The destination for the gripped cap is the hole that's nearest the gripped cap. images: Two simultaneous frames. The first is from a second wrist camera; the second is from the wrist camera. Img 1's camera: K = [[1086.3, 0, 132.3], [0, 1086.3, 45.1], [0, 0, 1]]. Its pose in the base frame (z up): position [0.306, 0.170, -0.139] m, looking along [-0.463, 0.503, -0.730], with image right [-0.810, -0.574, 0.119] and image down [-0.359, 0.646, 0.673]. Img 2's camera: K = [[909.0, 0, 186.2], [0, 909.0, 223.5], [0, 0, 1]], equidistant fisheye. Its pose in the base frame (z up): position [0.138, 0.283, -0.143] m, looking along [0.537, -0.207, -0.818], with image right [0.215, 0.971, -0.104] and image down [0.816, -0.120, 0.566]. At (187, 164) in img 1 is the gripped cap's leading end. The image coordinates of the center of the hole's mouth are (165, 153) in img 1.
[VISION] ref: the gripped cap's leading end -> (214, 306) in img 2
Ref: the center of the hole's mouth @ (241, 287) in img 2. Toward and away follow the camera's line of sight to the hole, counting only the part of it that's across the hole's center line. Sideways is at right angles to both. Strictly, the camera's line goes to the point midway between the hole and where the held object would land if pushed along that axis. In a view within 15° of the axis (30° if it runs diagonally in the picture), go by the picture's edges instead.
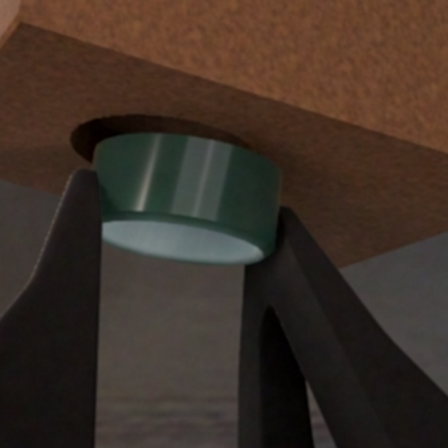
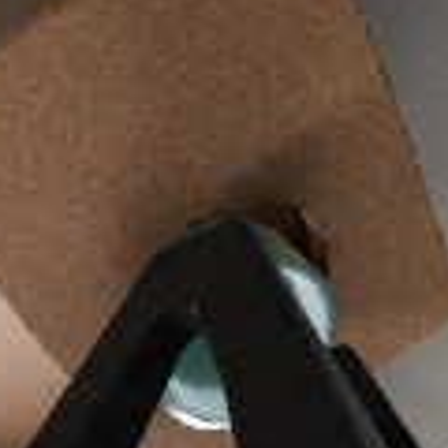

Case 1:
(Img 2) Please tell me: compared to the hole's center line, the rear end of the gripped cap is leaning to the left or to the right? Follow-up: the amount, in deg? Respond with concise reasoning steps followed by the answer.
Leading end at (214, 306)
10 mm back along its center line: (243, 342)
If it were straight, that would be at (240, 345)
The difference has a component of 4.8 px to the right
At about 7.34 px/mm, that's 4.8 / 7.34 = 0.7 mm
Its rear end leans asin(0.7 / 10) = 4° that way, so its leading end points to the left
Answer: right, 4°
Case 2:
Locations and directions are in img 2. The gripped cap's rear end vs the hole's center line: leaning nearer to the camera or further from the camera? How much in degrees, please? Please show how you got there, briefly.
If it were straight, the gripped cap would be seen about 40° from end-on
It's seen about 39° from end-on
Its rear end leans 40 - 39 = 1° nearer to the camera, so its leading end points further from the camera
Answer: nearer, 1°
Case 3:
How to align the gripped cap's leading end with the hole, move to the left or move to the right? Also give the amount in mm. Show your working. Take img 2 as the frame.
Leading end at (214, 306), hole at (241, 287)
Gap along the axis ≈ 2.7 mm
Pushed straight in, it lands at (208, 297)
Its miss has a component of 32.3 px to the left
Scale that way ≈ 6.76 px/mm
Offset = 32.3 / 6.76 = 4.8 mm
Answer: right, 4.8 mm
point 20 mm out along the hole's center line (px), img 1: (147, 282)
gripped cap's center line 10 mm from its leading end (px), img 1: (178, 230)
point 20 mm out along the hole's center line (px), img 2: (298, 365)
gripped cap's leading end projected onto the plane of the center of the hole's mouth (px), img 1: (190, 148)
